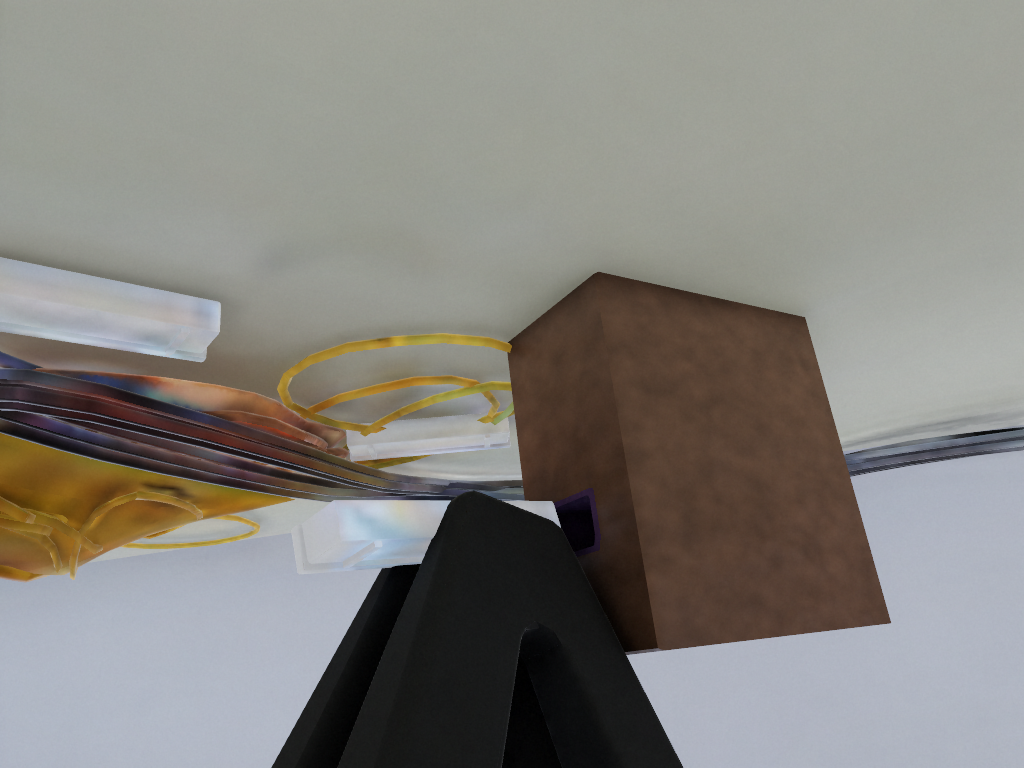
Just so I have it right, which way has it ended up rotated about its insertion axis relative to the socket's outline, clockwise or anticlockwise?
Anticlockwise
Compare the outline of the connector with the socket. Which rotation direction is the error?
Counterclockwise
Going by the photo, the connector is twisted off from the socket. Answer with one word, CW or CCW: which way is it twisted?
CCW
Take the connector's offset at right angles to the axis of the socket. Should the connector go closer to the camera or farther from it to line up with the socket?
Closer
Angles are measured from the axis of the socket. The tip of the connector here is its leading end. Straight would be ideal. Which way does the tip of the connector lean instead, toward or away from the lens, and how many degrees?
Away from the lens, 13°
